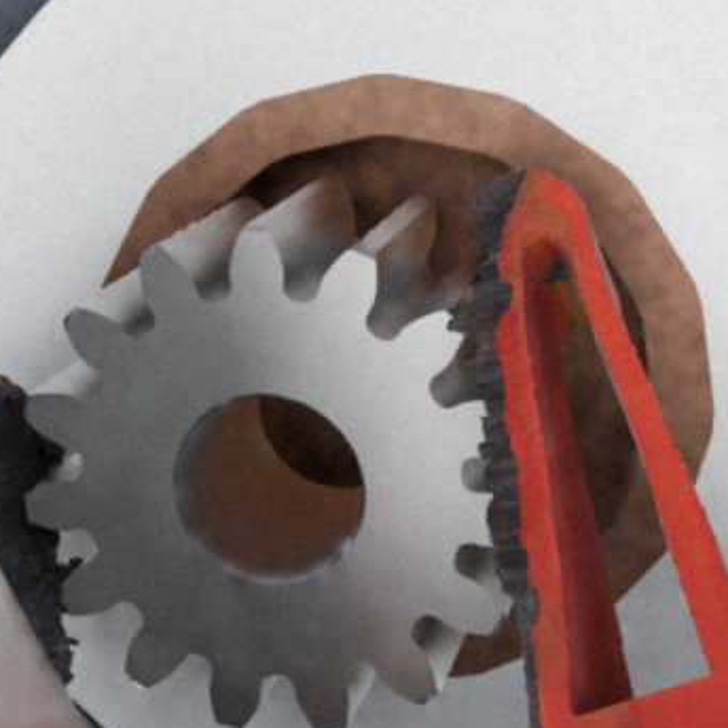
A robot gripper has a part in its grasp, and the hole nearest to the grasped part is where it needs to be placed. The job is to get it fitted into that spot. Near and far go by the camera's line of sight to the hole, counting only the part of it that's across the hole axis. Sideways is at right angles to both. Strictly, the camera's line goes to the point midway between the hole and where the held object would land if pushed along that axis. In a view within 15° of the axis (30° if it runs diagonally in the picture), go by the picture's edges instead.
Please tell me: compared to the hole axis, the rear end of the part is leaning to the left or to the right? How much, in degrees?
Left, 3 degrees
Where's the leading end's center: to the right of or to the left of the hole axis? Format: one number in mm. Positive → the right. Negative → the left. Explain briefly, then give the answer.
Leading end at [339, 407], hole at [393, 388]
Gap along the axis ≈ 6.8 mm
Pushed straight in, it lands at [353, 386]
Its miss has a component of 35.7 px to the left
Scale that way ≈ 10.61 px/mm
Offset = 35.7 / 10.61 = 3.4 mm
Final answer: -3.4
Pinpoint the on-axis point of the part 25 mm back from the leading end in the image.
[268, 489]
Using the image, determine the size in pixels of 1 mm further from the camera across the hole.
10.0
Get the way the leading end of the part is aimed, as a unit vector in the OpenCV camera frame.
[0.23, -0.22, 0.95]
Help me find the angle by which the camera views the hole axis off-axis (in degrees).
19 degrees
